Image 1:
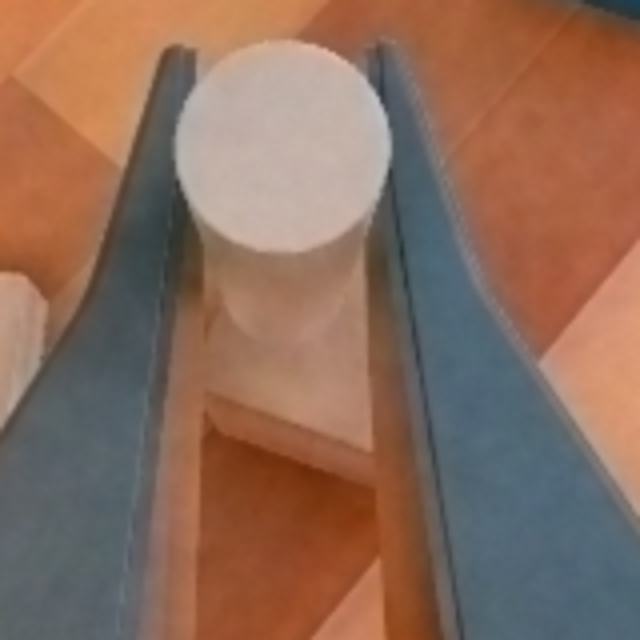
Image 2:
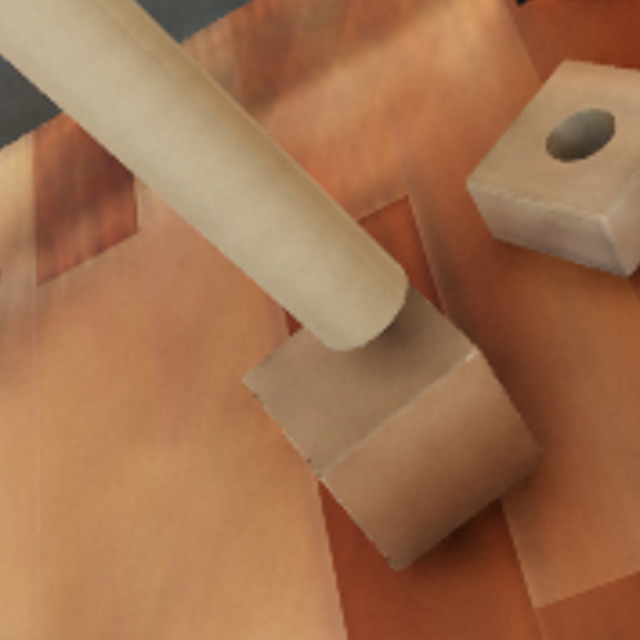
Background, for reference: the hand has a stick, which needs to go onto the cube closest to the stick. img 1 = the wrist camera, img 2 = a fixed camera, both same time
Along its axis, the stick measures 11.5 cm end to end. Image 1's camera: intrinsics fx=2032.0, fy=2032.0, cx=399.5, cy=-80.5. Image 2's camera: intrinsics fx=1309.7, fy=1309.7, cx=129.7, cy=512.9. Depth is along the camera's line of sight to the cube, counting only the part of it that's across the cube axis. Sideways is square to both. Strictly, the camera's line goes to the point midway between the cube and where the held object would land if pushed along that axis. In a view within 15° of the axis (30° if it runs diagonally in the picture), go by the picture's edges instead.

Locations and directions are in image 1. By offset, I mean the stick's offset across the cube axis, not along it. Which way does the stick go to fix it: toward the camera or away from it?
Toward the camera, 4 mm.
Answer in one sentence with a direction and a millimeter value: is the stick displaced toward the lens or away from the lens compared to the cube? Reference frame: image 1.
It is displaced 4 mm away from the lens.
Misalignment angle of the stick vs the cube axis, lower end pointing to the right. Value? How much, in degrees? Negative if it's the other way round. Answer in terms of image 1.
-2
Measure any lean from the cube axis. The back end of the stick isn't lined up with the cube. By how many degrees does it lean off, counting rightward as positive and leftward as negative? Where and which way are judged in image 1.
+2°
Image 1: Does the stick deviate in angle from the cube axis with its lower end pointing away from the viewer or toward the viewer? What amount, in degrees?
Away, 11°
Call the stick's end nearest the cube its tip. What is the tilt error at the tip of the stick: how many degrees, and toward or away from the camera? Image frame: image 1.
11° away from the camera
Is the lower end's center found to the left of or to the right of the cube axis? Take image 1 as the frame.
Left
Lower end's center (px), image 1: x=284, y=284
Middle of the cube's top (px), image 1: x=332, y=319
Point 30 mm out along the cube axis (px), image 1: x=311, y=254
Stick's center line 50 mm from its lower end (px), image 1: x=278, y=234
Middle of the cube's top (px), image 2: x=352, y=363
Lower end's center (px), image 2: x=363, y=307
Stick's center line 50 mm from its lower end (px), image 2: x=133, y=80
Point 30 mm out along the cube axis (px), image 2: x=259, y=234
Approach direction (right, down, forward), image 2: [0.54, 0.51, 0.67]
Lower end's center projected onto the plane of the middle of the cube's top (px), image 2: x=385, y=339
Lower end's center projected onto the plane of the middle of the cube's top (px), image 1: x=290, y=300
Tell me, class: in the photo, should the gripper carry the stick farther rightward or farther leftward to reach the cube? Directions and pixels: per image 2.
It should carry it farther leftward.
